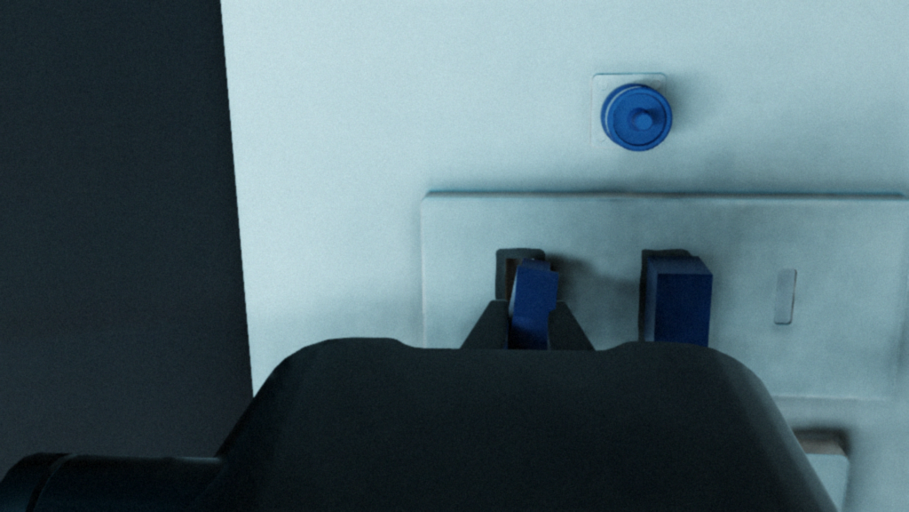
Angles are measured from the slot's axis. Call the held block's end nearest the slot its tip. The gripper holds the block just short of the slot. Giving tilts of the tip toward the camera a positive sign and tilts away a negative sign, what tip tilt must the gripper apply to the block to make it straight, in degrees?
-5°
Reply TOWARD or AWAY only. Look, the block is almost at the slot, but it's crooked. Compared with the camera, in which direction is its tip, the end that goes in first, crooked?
TOWARD
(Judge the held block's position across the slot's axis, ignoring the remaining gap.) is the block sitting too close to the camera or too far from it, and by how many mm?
too close to the camera, 1 mm
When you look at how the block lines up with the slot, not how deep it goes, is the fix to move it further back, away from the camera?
Yes
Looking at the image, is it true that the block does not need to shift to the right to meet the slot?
Yes
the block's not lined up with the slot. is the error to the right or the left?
to the right
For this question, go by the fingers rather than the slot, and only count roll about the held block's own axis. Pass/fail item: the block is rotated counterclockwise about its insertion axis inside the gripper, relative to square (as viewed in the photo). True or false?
False
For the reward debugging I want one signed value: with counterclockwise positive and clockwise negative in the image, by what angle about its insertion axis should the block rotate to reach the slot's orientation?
11°
